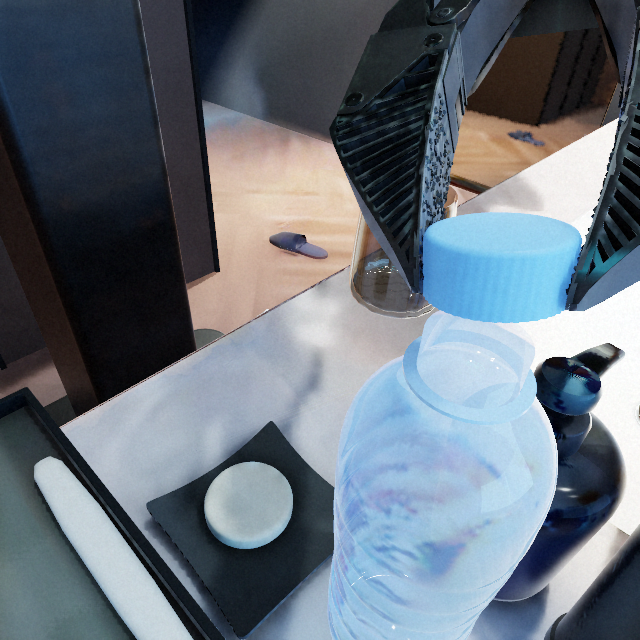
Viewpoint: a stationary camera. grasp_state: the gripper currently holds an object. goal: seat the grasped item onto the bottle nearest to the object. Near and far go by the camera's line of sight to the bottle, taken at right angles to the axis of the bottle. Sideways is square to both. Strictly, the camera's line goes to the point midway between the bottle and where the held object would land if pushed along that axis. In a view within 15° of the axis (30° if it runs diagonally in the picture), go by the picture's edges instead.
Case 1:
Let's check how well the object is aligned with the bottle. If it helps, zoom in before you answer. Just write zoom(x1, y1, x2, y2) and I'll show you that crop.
zoom(360, 170, 580, 390)
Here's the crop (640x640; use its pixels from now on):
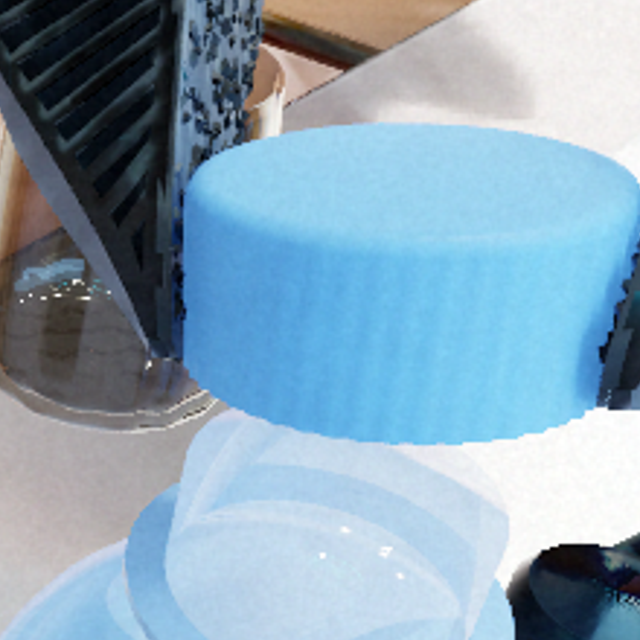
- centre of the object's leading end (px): [390, 355]
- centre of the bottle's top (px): [344, 489]
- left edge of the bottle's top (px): [189, 443]
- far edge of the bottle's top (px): [371, 404]
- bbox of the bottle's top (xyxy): [185, 395, 511, 601]
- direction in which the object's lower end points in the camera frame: [0.08, 0.90, 0.43]
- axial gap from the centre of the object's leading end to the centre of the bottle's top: 12.9 mm
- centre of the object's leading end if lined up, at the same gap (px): [385, 356]
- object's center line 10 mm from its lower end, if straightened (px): [427, 237]
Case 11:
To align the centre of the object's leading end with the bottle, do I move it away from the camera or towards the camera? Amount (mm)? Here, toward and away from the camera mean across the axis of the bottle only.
0.4 mm towards
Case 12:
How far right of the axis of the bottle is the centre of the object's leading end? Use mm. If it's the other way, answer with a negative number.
0.3
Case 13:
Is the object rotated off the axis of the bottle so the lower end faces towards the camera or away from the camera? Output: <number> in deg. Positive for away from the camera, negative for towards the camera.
-8
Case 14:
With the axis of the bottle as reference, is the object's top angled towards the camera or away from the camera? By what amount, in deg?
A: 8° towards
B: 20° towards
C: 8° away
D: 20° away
C
